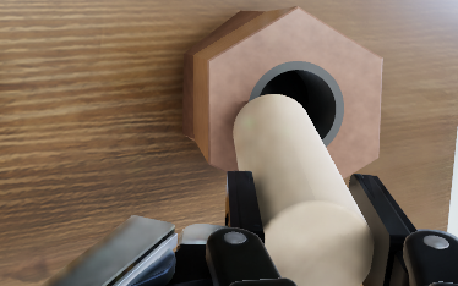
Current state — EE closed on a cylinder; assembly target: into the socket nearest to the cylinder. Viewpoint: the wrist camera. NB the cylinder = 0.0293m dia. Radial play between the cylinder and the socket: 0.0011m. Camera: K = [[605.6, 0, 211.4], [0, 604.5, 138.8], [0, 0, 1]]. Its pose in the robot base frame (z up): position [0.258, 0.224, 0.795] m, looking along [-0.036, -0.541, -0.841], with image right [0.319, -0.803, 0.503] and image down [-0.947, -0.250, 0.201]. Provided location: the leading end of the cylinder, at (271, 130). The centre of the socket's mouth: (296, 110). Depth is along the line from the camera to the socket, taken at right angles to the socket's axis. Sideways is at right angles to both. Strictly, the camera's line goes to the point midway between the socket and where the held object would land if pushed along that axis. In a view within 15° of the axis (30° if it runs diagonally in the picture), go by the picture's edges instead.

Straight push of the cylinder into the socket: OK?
No. Swing the cylinder's tail end 12° up in the image, pivoting on its leading end. Move the cylinder 1.12 cm up in the image and 0.57 cm farther from the camera. Then guide it straight in.

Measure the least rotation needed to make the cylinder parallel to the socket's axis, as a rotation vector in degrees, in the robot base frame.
[2, 11, -4]

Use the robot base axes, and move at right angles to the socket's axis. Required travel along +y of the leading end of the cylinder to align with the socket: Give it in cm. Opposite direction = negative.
-0.68

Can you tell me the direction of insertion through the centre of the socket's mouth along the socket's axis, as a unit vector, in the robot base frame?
[0.09, -0.38, -0.92]

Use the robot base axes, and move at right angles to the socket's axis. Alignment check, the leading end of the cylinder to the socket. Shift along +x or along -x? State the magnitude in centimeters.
0.99 cm +x

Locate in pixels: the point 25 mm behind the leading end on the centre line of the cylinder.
(280, 155)

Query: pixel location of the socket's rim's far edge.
(329, 130)

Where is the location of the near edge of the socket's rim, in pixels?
(261, 90)

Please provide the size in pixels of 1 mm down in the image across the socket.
2.6

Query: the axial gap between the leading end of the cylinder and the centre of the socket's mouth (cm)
0.43

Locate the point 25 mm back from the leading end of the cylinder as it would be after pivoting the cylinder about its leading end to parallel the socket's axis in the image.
(288, 142)

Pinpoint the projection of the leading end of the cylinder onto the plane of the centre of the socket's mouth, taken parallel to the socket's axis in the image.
(269, 128)
